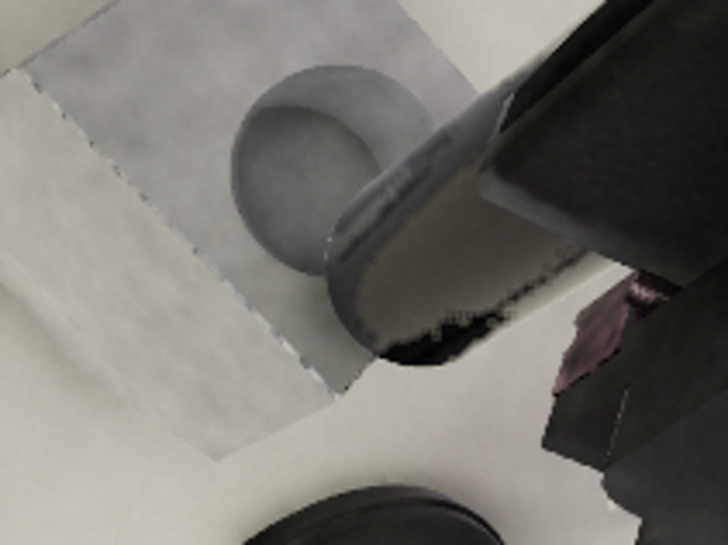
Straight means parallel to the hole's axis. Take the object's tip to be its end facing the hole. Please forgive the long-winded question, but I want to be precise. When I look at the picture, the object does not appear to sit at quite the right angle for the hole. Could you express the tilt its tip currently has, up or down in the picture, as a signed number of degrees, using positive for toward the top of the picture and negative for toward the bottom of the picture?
-3°

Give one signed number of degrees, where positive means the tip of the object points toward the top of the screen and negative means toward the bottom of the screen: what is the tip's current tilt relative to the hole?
-3

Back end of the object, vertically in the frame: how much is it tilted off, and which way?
3°, up

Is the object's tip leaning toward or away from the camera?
It's leaning away from the camera.

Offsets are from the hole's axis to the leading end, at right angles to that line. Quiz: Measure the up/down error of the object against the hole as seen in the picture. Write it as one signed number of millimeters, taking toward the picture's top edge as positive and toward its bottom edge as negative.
-22.8 mm
